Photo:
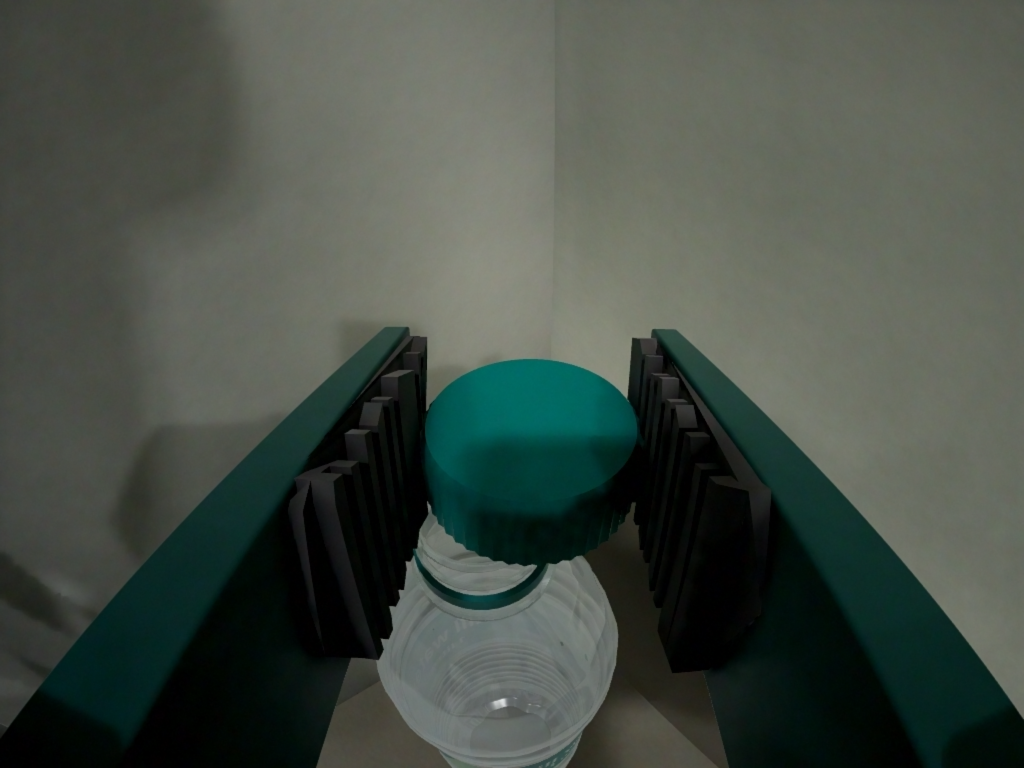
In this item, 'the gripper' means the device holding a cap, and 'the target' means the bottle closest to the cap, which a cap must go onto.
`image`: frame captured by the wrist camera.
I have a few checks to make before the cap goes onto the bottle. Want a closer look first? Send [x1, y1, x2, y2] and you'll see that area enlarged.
[240, 308, 700, 768]
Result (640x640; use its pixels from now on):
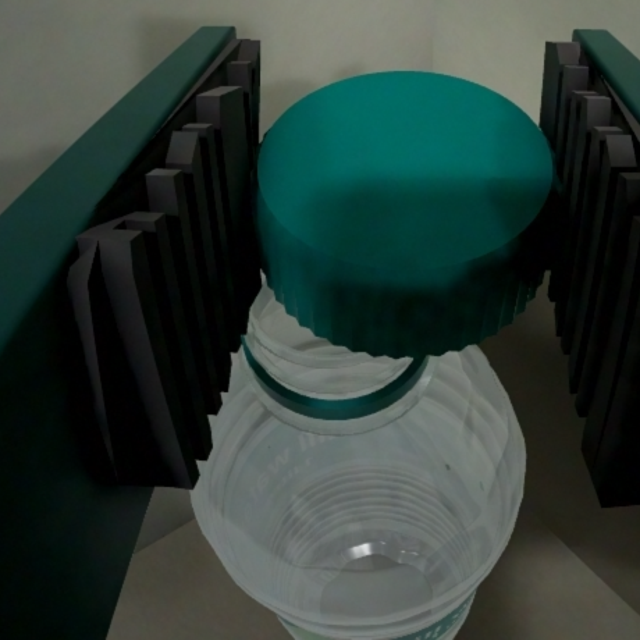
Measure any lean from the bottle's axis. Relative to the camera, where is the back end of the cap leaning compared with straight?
Away from the camera
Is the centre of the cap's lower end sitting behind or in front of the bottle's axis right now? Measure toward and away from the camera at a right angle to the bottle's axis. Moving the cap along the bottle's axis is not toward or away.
in front
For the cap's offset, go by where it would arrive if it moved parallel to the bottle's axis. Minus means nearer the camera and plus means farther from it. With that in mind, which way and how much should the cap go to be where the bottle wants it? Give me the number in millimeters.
+10.7 mm
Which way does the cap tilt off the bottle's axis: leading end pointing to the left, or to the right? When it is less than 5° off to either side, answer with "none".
none
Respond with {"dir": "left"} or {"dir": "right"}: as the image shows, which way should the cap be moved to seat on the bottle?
{"dir": "left"}
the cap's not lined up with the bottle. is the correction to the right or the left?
to the left
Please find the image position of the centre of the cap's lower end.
(404,236)
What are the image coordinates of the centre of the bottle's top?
(330,279)
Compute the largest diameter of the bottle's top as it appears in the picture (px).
195
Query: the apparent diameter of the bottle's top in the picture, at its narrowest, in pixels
157
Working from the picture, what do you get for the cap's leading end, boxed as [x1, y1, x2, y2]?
[259, 142, 548, 359]
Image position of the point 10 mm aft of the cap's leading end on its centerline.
(405,170)
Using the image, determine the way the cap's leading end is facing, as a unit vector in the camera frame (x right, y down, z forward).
[0.02, 0.79, 0.61]
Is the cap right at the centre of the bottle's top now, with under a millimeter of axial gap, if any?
no
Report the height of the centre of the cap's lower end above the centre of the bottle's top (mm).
21.9
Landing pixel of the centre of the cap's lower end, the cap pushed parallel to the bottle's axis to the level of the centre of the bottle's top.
(403,338)
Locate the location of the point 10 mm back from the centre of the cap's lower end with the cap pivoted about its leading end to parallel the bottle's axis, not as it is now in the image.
(404,173)
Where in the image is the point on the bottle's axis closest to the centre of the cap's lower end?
(317,173)
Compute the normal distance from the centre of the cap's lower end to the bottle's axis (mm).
14.2
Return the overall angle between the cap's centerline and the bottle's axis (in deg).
2.9
